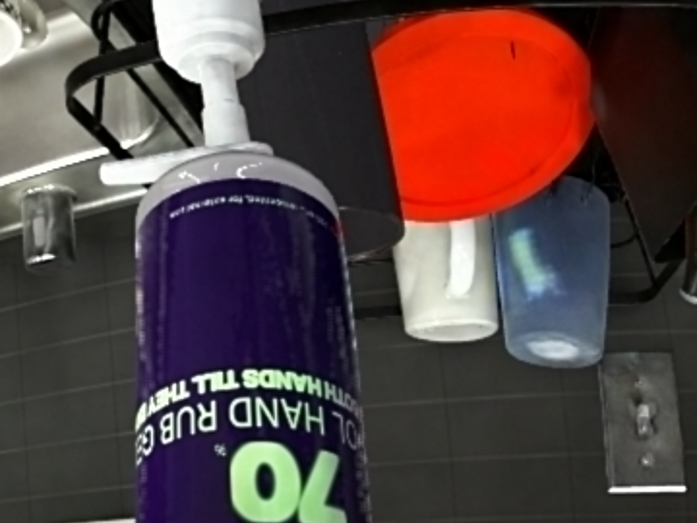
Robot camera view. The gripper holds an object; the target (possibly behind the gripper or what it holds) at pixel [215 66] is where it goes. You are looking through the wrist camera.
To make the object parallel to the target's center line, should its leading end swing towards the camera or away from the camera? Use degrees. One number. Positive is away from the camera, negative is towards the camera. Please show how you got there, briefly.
If it were straight, the object would be seen about 66° from end-on
It's seen about 49° from end-on
Its rear end leans 66 - 49 = 17° towards the camera, so its leading end points away from the camera
Final answer: -17
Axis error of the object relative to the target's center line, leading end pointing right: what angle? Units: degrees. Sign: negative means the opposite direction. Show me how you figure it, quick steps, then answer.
Leading end at (236, 210)
50 mm back along its center line: (248, 390)
If it were straight, that would be at (257, 411)
The difference has a component of 7.4 px left
At about 4.58 px/mm, that's 7.4 / 4.58 = 1.6 mm
Its rear end leans asin(1.6 / 50) = 2° that way, so its leading end points right
Final answer: 2
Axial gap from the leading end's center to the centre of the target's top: 42.6 mm
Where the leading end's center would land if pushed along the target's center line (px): (216, 67)
